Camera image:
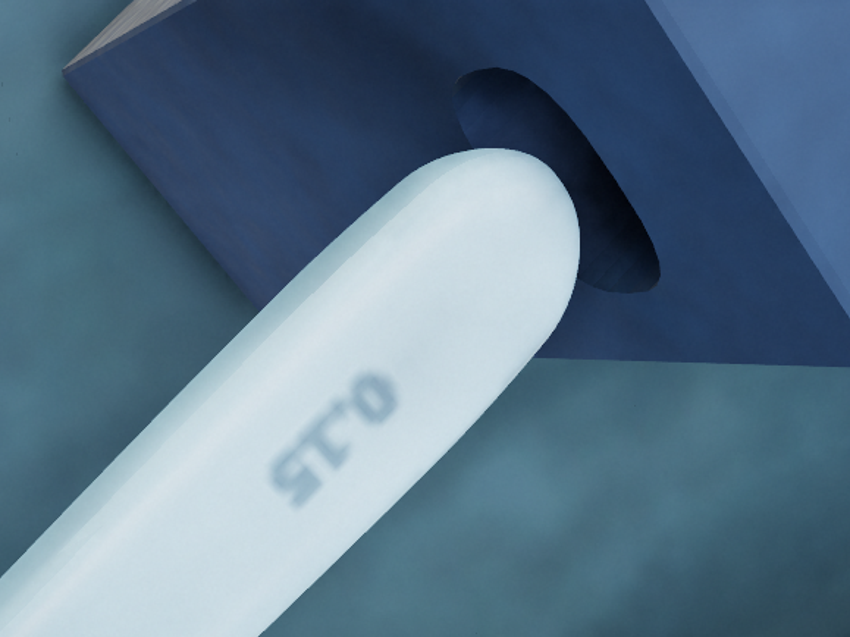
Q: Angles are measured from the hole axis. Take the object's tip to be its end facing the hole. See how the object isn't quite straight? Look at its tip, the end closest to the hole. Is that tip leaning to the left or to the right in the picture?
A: Right
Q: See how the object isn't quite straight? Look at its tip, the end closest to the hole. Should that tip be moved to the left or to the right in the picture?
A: Left
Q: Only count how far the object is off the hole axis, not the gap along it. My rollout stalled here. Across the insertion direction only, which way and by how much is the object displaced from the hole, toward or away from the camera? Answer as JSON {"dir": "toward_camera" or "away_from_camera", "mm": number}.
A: {"dir": "toward_camera", "mm": 3}
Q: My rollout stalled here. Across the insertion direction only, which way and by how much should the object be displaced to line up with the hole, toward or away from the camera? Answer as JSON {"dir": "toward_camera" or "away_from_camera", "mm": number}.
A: {"dir": "away_from_camera", "mm": 3}
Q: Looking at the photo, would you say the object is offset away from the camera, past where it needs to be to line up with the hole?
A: No
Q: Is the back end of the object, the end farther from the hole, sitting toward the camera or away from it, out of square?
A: Away from it
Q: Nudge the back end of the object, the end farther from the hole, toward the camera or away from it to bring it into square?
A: Toward the camera
